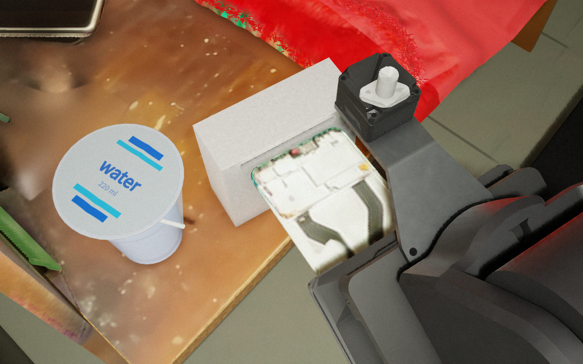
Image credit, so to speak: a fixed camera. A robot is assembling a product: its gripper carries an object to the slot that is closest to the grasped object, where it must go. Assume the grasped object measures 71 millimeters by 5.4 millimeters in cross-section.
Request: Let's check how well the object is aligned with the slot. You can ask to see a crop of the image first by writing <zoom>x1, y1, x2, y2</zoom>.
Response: <zoom>200, 110, 400, 310</zoom>
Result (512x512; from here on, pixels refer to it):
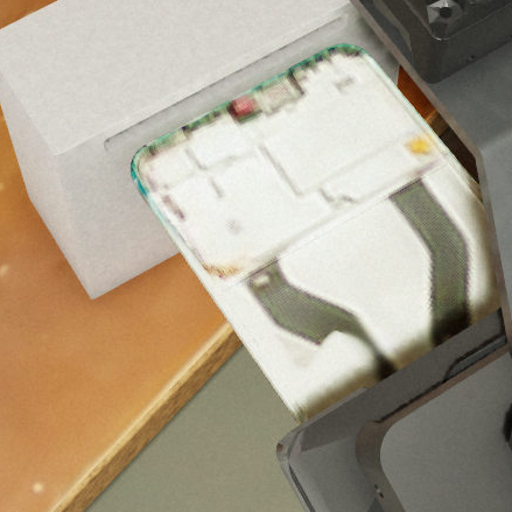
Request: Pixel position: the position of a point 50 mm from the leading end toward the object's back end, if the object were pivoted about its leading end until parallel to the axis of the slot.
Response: x=343, y=247
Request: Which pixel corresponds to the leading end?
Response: x=238, y=99
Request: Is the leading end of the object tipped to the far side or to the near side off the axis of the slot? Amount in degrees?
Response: far side, 3.6°
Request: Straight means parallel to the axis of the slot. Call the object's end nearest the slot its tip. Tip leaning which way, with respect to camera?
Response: Away from the camera.
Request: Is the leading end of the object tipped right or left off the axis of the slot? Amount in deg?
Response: left, 1.6°
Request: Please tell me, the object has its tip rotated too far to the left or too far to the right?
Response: Too far to the left.
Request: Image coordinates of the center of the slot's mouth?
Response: x=228, y=82
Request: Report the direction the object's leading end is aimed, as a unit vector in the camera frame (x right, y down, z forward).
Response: [-0.52, -0.71, 0.47]
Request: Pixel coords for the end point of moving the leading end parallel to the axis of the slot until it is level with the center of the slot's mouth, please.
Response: x=236, y=96
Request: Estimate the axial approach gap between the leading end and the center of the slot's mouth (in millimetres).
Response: 1.0 mm
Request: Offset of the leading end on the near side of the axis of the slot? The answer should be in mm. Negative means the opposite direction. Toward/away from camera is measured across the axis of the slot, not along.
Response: -9.0
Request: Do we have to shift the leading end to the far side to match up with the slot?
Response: no
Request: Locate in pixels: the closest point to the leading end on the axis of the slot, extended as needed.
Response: x=230, y=85
